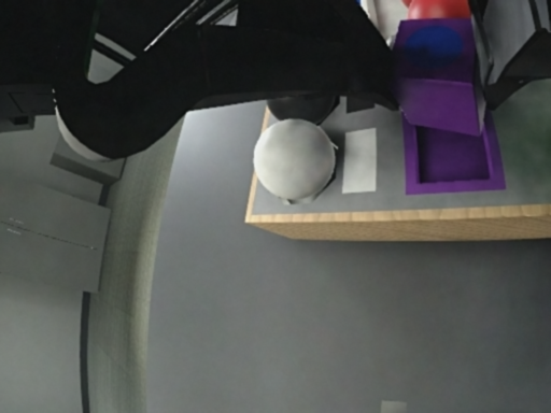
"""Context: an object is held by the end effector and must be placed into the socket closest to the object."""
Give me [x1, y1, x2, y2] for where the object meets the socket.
[301, 10, 551, 260]
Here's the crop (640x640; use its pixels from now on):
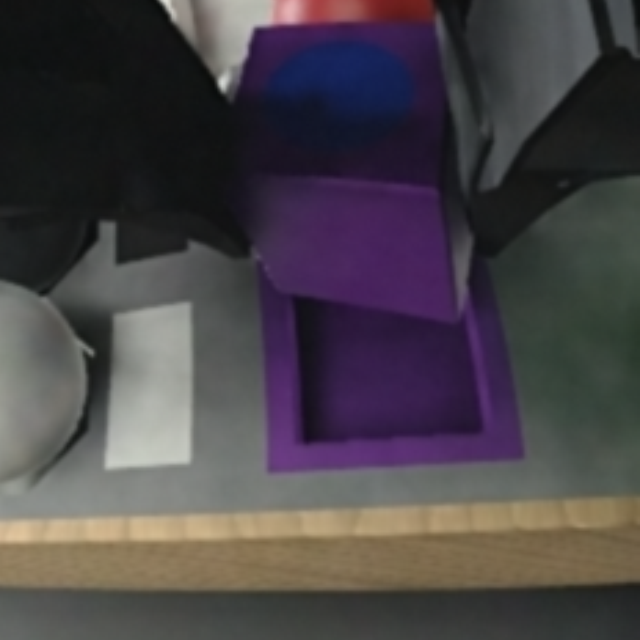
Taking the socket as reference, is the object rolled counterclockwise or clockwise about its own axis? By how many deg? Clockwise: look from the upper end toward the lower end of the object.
19.6° clockwise
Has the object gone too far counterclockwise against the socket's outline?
No
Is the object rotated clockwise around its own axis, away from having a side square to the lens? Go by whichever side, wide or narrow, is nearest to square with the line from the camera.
Yes
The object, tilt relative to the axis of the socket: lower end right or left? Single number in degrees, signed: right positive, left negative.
4.8
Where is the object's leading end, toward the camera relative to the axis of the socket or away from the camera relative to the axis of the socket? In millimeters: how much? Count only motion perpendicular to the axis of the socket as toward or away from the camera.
8.7 mm away
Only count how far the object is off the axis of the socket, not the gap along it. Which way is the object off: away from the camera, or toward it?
away
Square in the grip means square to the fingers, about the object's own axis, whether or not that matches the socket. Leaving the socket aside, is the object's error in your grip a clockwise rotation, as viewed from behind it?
Yes
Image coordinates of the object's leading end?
(382, 227)
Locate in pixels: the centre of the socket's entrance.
(383, 343)
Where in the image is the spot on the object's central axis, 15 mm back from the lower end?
(354, 141)
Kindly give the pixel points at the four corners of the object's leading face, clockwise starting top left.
(313, 151), (480, 165), (459, 327), (276, 294)
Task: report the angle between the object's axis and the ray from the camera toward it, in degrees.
36.5
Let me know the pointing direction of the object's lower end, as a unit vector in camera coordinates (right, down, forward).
[0.67, 0.26, 0.70]
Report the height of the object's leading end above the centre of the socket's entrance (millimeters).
11.7
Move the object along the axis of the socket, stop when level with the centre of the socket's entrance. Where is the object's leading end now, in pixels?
(390, 283)
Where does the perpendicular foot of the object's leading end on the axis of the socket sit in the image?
(377, 292)
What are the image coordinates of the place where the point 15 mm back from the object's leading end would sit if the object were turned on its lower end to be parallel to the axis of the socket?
(366, 136)
